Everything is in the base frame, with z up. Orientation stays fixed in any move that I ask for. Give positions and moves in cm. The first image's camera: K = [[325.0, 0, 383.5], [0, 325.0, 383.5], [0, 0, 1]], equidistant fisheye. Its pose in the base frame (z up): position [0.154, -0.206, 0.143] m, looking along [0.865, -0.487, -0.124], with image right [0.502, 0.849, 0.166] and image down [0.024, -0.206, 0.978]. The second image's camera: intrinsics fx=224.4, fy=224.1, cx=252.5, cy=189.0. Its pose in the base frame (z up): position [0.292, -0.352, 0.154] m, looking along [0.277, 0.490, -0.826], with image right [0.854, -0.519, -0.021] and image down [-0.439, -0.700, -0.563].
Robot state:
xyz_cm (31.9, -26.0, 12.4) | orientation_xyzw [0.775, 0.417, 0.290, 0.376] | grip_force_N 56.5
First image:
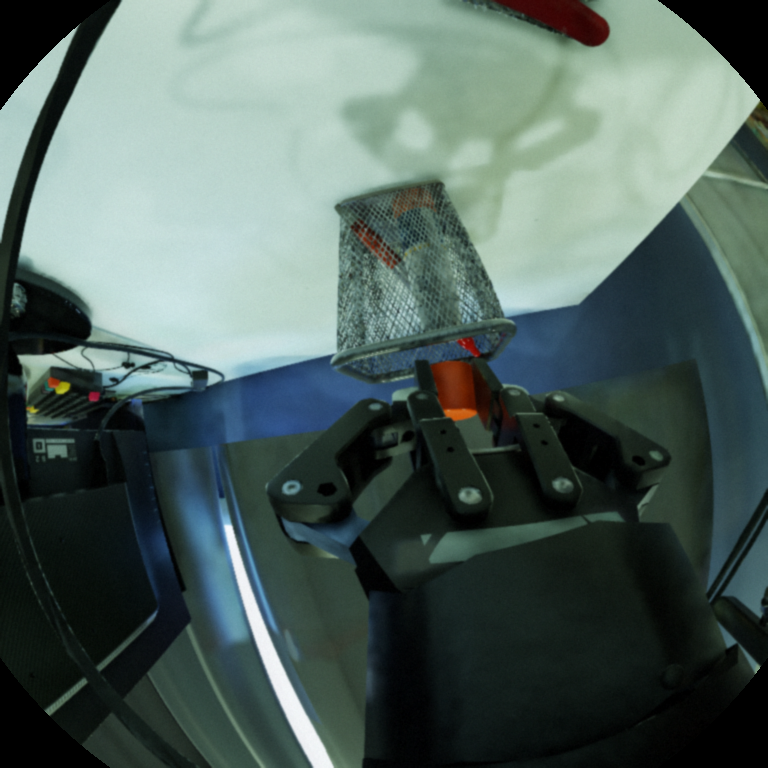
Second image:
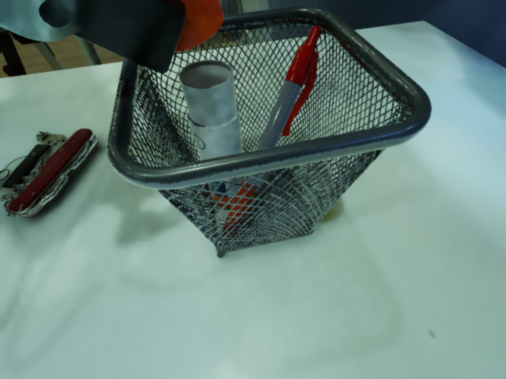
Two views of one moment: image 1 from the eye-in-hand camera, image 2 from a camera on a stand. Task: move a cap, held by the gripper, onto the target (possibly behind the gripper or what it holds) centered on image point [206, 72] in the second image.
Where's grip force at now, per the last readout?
56.5 N
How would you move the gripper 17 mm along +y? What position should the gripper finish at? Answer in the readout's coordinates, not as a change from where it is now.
(31.9, -24.3, 12.4)
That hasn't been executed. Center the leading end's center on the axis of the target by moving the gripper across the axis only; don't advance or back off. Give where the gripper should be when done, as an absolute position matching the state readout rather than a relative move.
(32.3, -25.9, 12.4)
